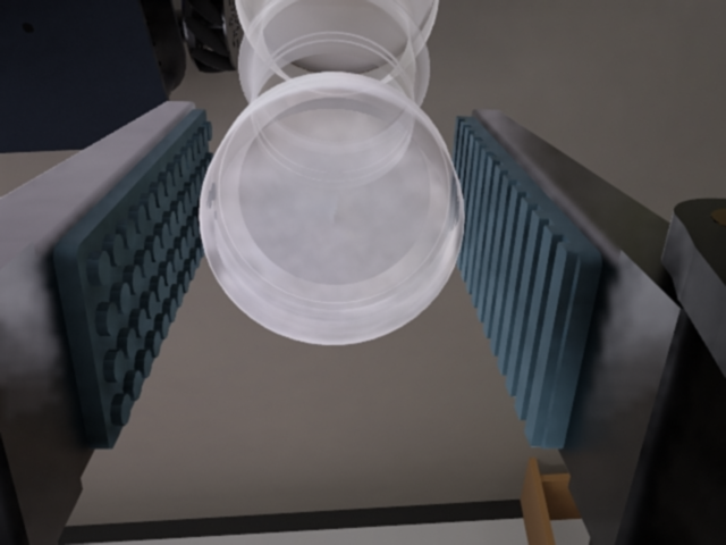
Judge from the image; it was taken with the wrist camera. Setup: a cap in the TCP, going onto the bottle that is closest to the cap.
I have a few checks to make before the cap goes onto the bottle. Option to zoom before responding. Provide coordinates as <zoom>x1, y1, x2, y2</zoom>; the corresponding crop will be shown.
<zoom>180, 0, 580, 400</zoom>
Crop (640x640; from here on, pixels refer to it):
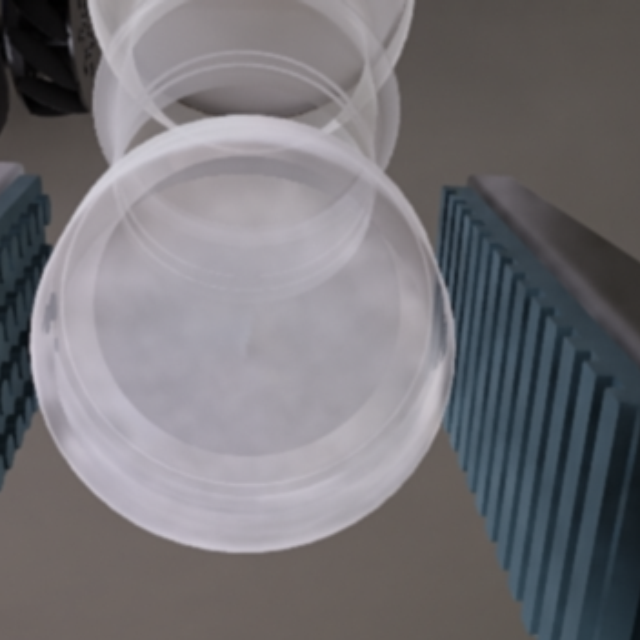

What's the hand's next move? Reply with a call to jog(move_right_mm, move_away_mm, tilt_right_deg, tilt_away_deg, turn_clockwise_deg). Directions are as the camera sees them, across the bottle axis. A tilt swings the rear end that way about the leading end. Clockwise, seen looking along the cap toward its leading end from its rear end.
jog(-0.4, 0.1, 1, 26, 0)
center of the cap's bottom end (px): [247, 313]
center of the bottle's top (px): [245, 190]
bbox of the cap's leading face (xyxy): [56, 114, 438, 488]
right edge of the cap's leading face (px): [437, 318]
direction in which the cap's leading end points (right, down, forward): [-0.02, -0.35, 0.94]

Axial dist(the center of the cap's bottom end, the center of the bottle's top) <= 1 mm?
no
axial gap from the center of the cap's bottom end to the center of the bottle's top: 24.2 mm
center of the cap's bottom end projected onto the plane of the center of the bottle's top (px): [248, 189]
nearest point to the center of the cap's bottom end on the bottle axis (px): [243, 314]
